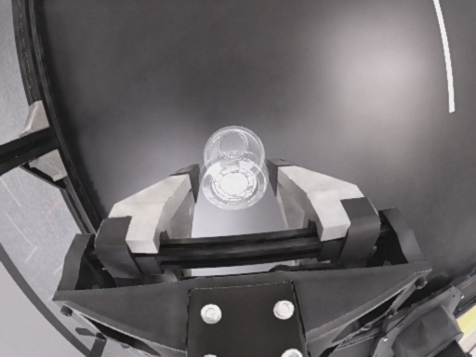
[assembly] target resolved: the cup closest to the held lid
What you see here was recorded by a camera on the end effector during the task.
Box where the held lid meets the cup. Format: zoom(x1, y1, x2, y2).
zoom(150, 90, 310, 250)
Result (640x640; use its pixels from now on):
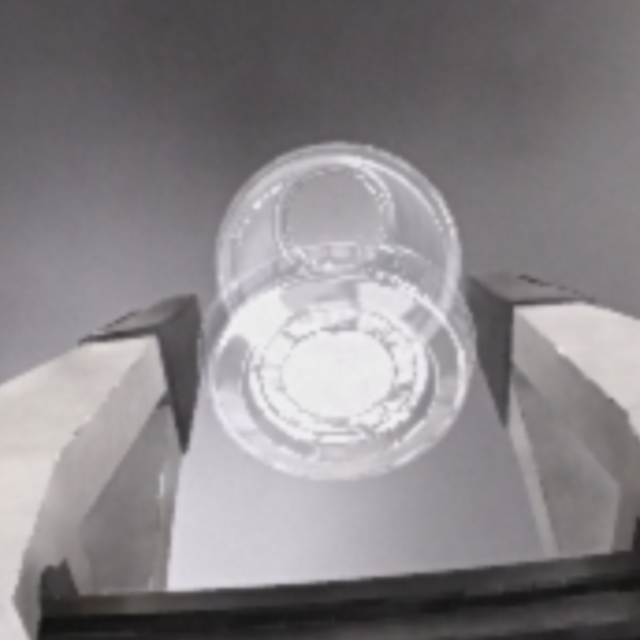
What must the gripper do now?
Tilt the held lid's back end 14 deg toward the viewer, pivoting on its leading end. Move the held lid 1.1 mm to the right and 12.5 mm toward the viewer. Then push it straight on.
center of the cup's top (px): (338, 267)
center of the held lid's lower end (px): (337, 358)
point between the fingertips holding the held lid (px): (332, 296)
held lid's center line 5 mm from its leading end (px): (338, 376)
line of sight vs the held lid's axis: 36 deg
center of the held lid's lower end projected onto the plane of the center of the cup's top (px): (336, 334)
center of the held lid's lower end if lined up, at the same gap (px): (339, 287)
